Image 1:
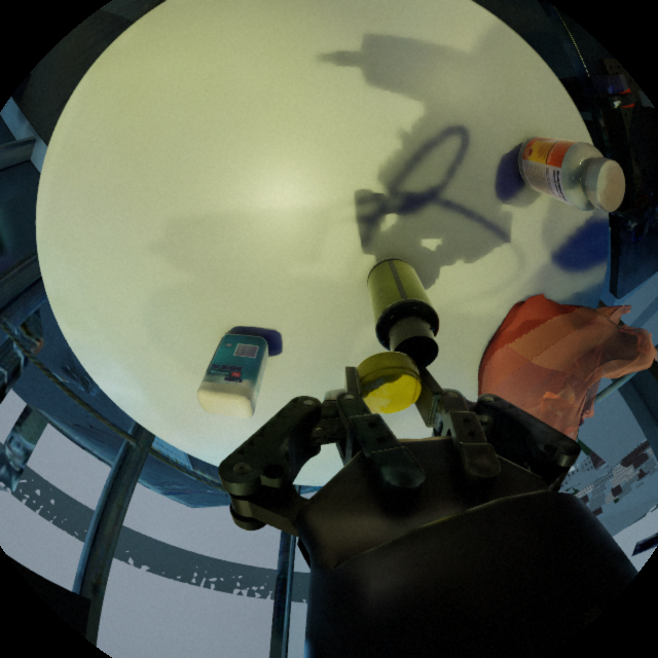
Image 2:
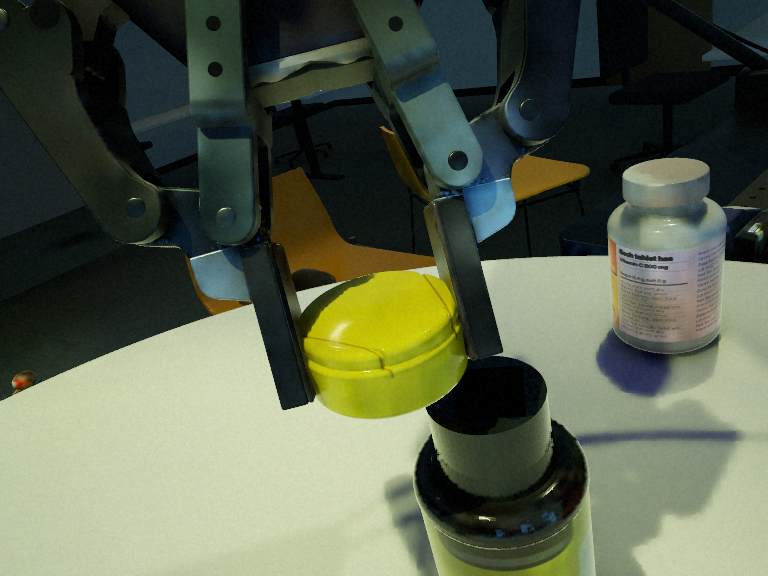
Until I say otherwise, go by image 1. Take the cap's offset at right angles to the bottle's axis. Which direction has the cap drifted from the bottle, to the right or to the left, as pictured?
It has drifted to the left.

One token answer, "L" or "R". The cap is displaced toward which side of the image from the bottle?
L
